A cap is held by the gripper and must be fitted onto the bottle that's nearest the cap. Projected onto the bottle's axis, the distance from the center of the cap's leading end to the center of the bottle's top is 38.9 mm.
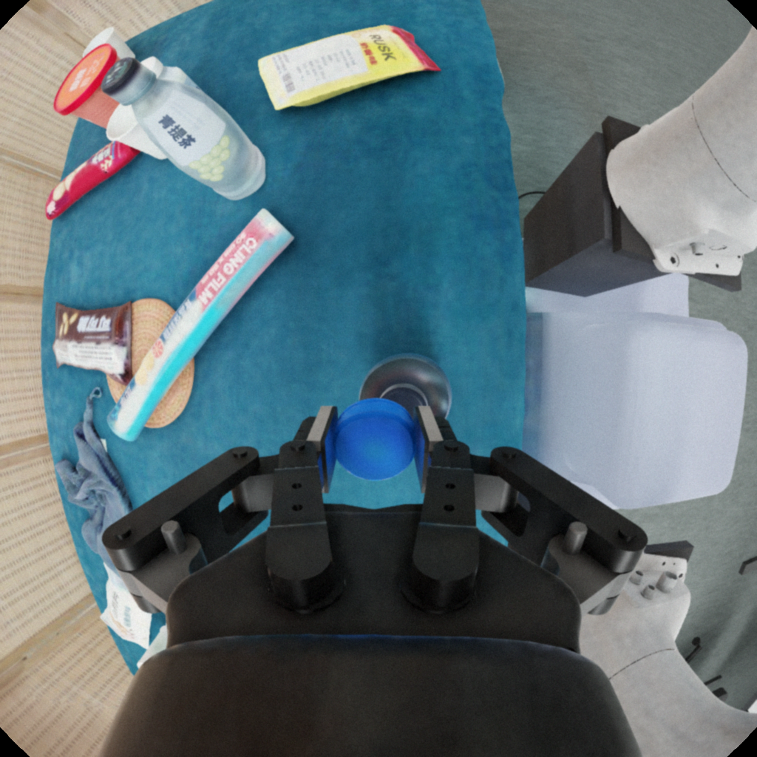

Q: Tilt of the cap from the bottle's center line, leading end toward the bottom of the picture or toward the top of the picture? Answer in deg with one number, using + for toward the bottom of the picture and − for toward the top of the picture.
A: -12.8
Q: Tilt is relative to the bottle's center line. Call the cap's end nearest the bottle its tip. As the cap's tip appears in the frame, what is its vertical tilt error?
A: Tip tilted up
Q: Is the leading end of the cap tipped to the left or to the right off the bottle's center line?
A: left
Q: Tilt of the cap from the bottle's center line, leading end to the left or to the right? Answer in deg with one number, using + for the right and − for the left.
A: -6.7
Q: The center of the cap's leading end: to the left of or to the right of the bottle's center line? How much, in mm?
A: 9.8 mm left
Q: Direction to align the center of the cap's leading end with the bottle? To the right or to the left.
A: right
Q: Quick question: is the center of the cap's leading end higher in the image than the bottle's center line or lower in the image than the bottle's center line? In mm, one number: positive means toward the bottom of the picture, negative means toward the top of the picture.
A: 1.5
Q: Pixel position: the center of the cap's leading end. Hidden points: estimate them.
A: [375, 432]
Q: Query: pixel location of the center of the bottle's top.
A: [401, 412]
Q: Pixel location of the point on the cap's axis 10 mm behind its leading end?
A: [375, 443]
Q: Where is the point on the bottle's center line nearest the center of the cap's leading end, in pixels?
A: [397, 429]
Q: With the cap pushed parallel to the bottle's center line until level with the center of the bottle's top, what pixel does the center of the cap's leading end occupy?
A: [383, 415]
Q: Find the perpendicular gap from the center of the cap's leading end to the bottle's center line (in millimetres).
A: 9.9
